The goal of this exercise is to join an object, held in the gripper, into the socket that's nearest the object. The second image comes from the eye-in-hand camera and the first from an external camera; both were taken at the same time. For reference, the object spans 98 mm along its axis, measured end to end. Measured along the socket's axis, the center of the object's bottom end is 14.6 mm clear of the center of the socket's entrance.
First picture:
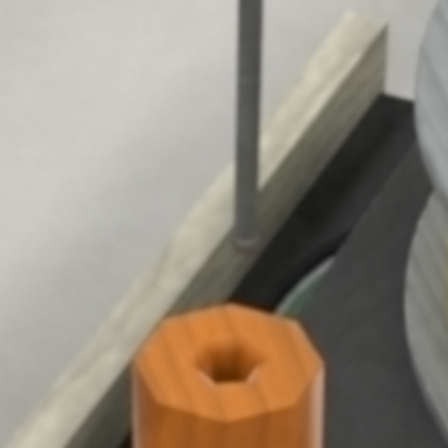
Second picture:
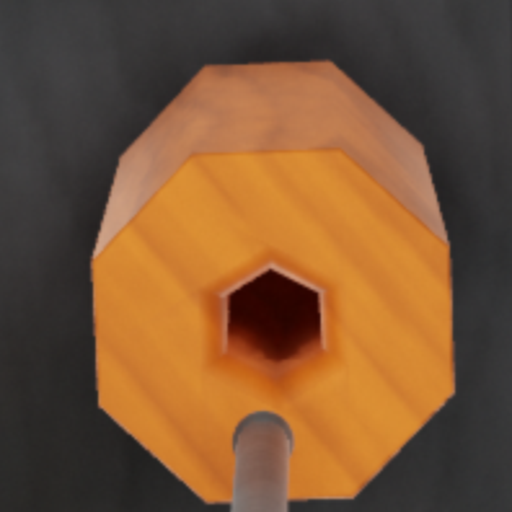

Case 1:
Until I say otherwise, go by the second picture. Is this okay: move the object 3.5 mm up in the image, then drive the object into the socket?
Yes. It's already straight, so go ahead.

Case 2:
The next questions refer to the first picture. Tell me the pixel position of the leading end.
[244, 252]

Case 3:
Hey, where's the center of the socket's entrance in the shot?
[227, 360]

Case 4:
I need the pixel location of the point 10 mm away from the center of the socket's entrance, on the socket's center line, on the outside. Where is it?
[228, 296]

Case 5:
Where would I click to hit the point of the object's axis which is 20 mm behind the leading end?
[248, 116]

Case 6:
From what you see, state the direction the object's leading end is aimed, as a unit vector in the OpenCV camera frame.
[-0.05, 0.81, 0.59]

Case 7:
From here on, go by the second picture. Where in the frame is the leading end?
[263, 434]

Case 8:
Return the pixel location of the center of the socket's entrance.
[273, 327]

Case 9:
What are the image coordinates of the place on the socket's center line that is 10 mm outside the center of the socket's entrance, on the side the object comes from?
[272, 359]

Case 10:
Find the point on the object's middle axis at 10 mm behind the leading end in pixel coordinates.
[261, 476]

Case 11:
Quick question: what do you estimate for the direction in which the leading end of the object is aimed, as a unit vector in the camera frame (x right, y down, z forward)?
[0.06, -0.19, 0.98]

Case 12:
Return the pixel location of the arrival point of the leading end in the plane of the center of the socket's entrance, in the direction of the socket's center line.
[264, 382]

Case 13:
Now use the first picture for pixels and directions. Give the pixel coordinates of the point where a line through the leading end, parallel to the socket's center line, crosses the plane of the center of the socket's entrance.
[244, 346]
